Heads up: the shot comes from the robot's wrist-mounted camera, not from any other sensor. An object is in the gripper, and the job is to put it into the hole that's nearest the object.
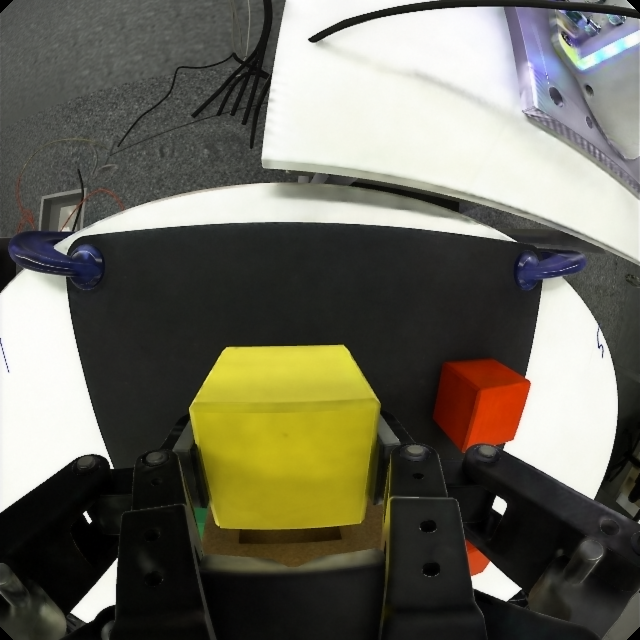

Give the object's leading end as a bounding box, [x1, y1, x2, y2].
[217, 444, 363, 530]
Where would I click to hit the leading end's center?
(288, 483)
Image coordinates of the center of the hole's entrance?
(287, 499)
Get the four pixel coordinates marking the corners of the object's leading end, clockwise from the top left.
(234, 447), (340, 444), (363, 525), (217, 530)
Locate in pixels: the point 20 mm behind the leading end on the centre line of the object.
(286, 443)
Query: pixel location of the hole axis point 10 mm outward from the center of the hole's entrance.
(287, 485)
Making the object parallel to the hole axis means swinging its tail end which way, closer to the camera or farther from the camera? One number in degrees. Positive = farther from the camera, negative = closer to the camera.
-1
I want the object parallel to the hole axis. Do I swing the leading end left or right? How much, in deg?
1 deg left
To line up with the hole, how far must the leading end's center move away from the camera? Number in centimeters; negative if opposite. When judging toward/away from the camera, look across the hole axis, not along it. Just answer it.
+1.4
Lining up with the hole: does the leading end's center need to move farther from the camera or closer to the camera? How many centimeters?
1.4 cm farther
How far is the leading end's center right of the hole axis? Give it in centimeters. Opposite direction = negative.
+0.1
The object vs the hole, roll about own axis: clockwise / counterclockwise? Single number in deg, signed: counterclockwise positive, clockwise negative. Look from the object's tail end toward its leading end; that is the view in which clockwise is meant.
-1
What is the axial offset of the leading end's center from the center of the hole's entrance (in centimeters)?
2.5
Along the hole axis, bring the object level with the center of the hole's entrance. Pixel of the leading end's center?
(290, 522)
